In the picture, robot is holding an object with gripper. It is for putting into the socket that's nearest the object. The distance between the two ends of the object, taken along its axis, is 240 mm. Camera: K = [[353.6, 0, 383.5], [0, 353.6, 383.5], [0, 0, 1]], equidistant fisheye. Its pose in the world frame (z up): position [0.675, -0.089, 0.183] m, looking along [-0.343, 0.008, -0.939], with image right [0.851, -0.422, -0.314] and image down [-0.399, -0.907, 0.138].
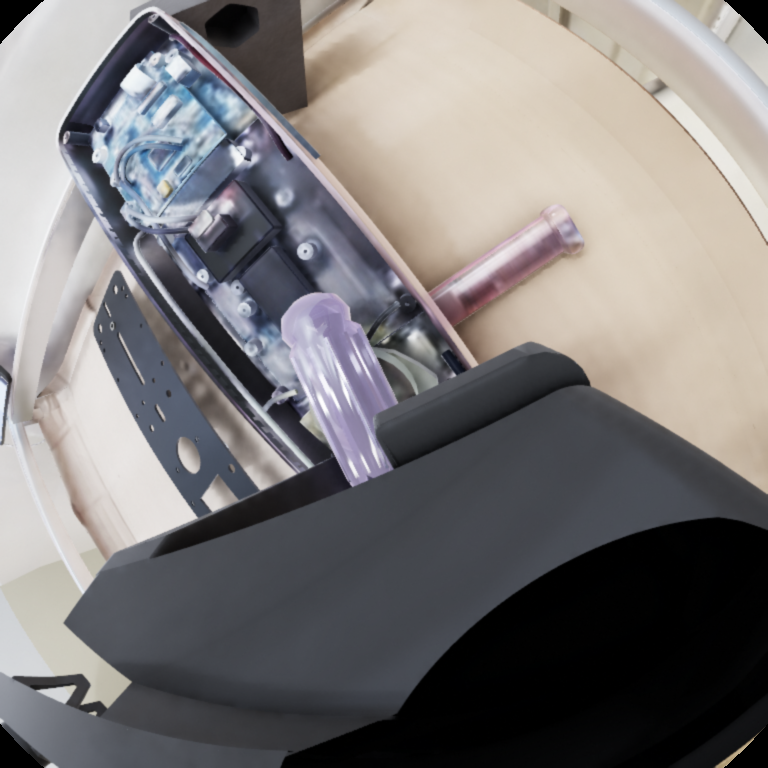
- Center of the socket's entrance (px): (232, 26)
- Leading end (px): (305, 301)
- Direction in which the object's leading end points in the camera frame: [-0.43, -0.90, 0.04]
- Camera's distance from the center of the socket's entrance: 21.9 cm
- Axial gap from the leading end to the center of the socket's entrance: 161.6 mm
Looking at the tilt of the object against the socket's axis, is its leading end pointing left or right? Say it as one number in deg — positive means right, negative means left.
-1
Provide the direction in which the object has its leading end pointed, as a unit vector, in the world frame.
[-0.02, 1.00, -0.02]
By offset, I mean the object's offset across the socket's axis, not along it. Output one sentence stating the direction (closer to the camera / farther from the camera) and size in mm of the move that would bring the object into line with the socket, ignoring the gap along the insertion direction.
Move it 6.7 mm closer to the camera.
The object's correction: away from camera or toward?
Toward the camera.
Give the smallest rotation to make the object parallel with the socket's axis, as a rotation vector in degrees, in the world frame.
[1, 0, -1]
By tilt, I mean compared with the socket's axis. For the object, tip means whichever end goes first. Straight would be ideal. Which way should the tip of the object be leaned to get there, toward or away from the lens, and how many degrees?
Toward the lens, 2°
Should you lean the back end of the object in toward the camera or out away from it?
away
